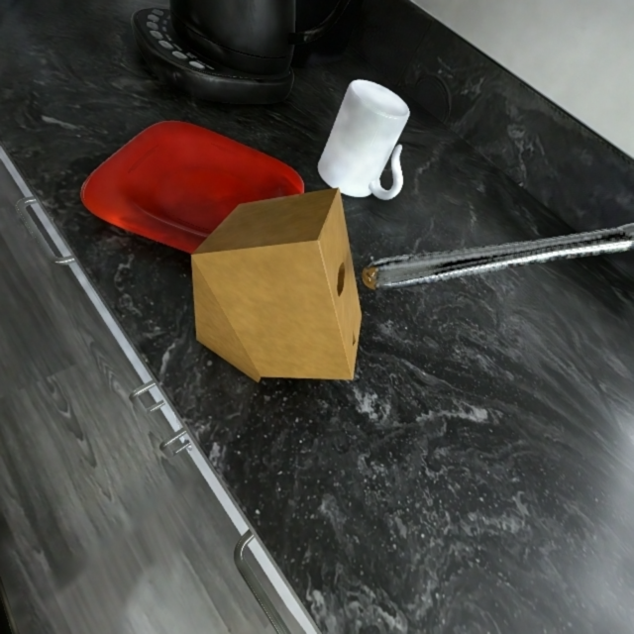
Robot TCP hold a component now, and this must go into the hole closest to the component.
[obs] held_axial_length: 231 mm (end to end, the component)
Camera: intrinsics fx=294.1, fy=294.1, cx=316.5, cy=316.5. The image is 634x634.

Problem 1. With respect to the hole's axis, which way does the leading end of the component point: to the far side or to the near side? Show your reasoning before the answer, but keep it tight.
Leading end at (362, 277)
50 mm back along its center line: (470, 260)
If it were straight, that would be at (473, 269)
The difference has a component of 2.0 px to the far side
At about 0.46 px/mm, that's 2.0 / 0.46 = 4.3 mm
Its back end leans asin(4.3 / 50) = 5° that way, so its leading end points to the near side
Answer: Near side
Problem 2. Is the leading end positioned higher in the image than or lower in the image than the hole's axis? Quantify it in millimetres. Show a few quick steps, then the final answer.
Leading end at (362, 277), hole at (341, 278)
Gap along the axis ≈ 9.3 mm
Pushed straight in, it lands at (343, 278)
Its miss has a component of 0.2 px toward the top of the picture
Scale that way ≈ 2.02 px/mm
Offset = 0.2 / 2.02 = 0.1 mm
Answer: Higher, 0.1 mm
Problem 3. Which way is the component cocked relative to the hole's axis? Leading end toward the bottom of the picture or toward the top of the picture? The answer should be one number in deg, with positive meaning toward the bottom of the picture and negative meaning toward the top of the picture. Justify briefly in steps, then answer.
Leading end at (362, 277)
50 mm back along its center line: (470, 260)
If it were straight, that would be at (473, 269)
The difference has a component of 8.9 px toward the top of the picture
At about 2.23 px/mm, that's 8.9 / 2.23 = 4.0 mm
Its back end leans asin(4.0 / 50) = 5° that way, so its leading end points toward the bottom of the picture
Answer: +5
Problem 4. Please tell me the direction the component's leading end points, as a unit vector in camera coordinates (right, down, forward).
[-0.97, 0.12, 0.23]
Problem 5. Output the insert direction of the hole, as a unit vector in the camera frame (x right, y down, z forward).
[-0.95, 0.03, 0.30]
